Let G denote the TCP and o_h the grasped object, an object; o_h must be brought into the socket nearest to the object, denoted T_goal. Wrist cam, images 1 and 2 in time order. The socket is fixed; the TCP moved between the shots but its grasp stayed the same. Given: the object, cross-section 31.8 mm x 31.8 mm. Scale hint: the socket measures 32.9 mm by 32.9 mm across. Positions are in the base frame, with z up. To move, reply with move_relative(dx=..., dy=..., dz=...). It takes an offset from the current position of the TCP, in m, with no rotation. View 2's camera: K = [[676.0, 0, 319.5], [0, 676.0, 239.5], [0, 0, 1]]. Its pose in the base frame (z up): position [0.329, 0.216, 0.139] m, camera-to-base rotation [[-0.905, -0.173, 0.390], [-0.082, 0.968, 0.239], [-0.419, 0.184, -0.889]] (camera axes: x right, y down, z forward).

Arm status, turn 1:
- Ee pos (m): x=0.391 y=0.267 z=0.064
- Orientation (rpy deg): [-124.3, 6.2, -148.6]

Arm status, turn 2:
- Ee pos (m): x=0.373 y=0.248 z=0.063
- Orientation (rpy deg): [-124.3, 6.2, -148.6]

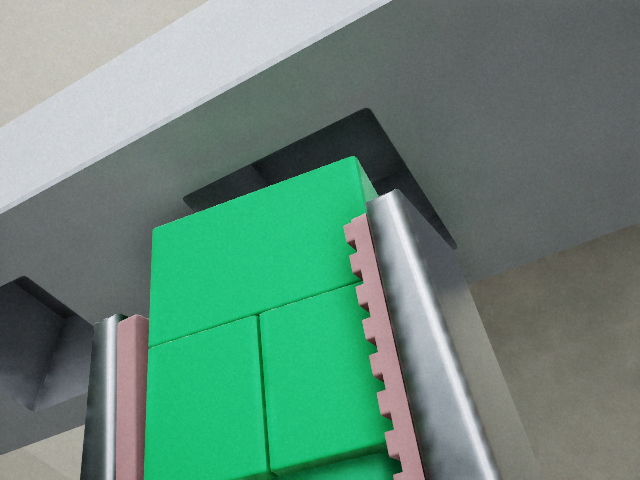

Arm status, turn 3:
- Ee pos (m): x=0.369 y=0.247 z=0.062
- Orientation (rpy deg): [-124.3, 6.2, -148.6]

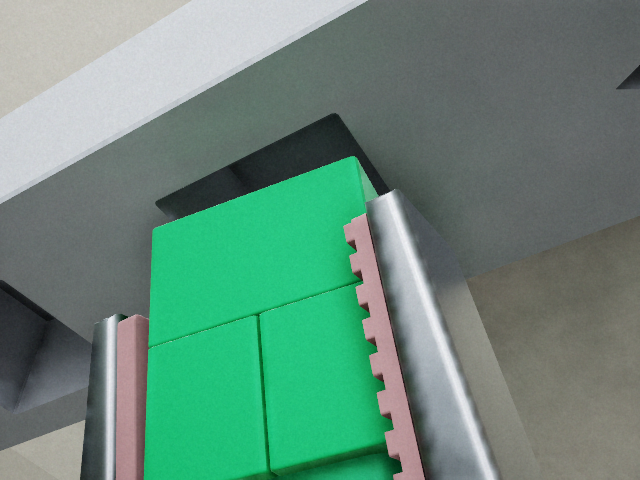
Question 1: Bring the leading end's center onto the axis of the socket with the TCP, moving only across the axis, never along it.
move_relative(dx=0.000, dy=0.000, dz=0.000)
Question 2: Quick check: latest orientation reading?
[-124.3, 6.2, -148.6]
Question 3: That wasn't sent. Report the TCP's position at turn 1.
x=0.391 y=0.267 z=0.064
